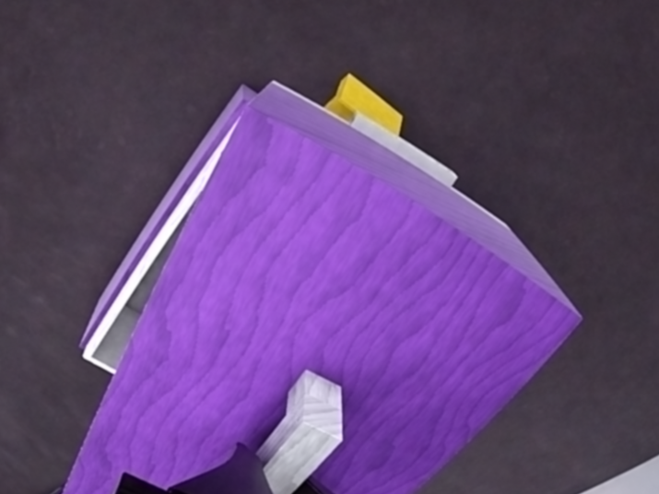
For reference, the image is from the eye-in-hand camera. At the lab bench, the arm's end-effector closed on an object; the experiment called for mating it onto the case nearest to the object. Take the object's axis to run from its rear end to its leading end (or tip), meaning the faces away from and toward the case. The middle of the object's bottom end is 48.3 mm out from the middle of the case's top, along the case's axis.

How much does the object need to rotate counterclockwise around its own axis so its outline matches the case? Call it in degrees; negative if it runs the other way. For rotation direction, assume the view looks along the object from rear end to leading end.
-8
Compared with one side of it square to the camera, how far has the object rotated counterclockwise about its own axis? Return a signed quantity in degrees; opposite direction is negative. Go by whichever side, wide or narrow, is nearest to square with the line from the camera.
-23
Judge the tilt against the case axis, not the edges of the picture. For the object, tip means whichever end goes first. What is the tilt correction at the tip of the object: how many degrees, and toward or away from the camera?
3° toward the camera
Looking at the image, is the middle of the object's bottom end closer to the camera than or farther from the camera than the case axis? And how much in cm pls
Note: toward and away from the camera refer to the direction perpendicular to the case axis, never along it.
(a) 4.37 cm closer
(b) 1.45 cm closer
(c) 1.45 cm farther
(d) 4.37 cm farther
b
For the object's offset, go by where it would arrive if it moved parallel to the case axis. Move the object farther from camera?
Yes
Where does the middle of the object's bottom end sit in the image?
[285, 324]
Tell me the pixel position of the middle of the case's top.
[231, 299]
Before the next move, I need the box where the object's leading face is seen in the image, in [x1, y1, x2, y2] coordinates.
[108, 68, 513, 488]
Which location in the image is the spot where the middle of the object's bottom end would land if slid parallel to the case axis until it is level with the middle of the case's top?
[278, 272]
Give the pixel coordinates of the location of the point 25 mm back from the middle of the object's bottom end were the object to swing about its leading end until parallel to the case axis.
[290, 359]
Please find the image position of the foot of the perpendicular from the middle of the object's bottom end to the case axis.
[230, 353]
